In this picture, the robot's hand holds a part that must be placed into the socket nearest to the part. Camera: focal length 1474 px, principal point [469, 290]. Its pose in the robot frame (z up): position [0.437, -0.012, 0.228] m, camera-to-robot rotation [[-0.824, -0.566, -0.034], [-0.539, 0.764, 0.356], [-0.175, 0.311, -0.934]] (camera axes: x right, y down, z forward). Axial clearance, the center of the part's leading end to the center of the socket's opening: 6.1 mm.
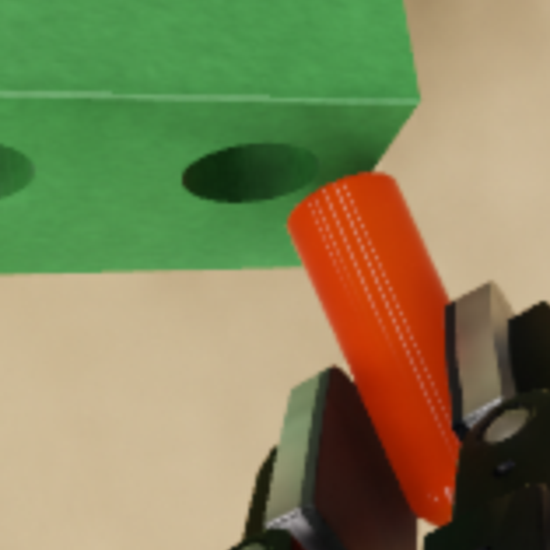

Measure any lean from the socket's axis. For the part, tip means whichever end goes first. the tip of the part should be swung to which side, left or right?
right

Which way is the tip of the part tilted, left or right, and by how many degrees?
Left, 14 degrees

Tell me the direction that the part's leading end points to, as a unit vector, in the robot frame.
[0.81, -0.33, -0.48]

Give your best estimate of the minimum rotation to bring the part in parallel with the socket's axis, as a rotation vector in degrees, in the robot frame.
[-3, 8, -11]

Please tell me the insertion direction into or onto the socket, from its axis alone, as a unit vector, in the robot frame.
[0.65, -0.50, -0.56]

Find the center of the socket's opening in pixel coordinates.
[251, 174]

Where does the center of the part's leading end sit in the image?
[341, 203]

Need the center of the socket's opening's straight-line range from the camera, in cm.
20.9 cm

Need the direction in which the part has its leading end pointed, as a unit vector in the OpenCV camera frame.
[-0.40, -0.86, 0.31]

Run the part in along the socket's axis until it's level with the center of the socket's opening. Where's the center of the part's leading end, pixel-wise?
[335, 163]
